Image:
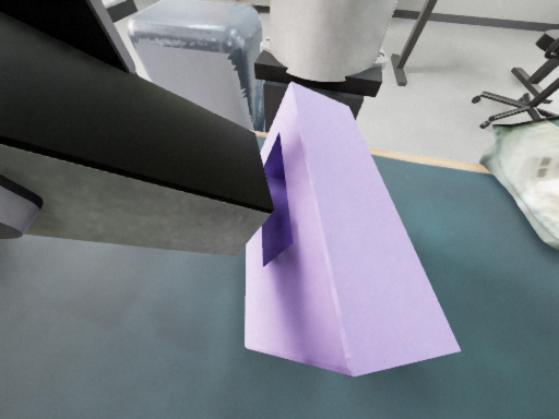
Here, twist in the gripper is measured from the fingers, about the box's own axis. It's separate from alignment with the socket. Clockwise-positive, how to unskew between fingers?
+14°

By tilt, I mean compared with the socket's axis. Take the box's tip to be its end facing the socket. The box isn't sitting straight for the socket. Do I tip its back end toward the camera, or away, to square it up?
Away

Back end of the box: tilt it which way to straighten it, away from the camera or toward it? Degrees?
Away from the camera, 8°

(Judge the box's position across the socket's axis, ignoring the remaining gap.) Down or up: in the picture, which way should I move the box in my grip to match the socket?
down

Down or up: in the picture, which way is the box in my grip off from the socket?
up

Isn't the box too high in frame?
Yes

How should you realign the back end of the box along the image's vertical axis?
Tilt it down

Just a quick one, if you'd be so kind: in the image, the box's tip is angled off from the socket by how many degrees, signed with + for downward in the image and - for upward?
+7°

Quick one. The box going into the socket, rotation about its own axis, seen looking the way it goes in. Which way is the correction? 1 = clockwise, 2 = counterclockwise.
1
